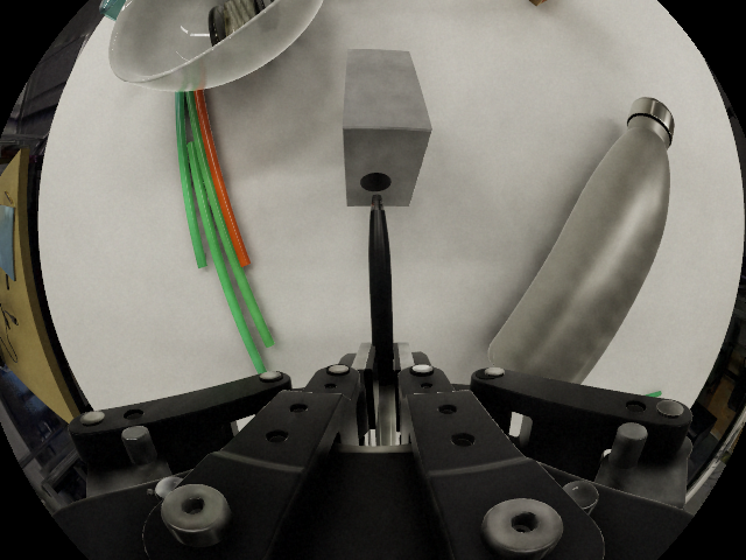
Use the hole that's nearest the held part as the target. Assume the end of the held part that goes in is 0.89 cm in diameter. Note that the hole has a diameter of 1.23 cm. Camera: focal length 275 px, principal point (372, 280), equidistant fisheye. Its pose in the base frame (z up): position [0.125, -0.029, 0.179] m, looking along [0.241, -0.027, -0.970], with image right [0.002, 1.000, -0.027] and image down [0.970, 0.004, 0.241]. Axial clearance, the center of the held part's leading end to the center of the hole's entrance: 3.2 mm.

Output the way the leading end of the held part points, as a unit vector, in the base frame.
[-0.98, -0.04, -0.18]
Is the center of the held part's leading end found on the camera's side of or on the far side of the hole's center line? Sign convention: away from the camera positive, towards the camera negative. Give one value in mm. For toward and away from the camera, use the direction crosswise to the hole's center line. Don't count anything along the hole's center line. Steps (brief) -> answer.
Leading end at (376, 194), hole at (375, 182)
Gap along the axis ≈ 3.2 mm
Pushed straight in, it lands at (376, 188)
Its miss has a component of 6.0 px away from the camera
Scale that way ≈ 1.5 px/mm
Offset = 6.0 / 1.5 = 4.0 mm
So: +4.0
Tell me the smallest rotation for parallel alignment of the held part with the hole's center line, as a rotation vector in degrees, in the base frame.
[1, -21, 1]
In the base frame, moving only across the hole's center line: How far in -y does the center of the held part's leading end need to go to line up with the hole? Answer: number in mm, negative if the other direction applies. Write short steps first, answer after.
Move right ≈ -0.2 mm, along [-0.05, 1.00, -0.01]
Move away from the camera ≈ -4.0 mm, along [0.53, 0.02, -0.85]
y: -0.2 × 1.0 + -4.0 × 0.02 = -0.3 mm
So: +0.3
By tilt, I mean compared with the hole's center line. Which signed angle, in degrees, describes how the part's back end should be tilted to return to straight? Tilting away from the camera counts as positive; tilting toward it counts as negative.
-21°
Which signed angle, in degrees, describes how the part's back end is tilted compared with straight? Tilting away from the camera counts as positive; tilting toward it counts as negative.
+21°
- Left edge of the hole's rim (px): (360, 183)
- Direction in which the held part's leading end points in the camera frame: [-0.04, -1.00, -0.06]
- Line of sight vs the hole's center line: 52°
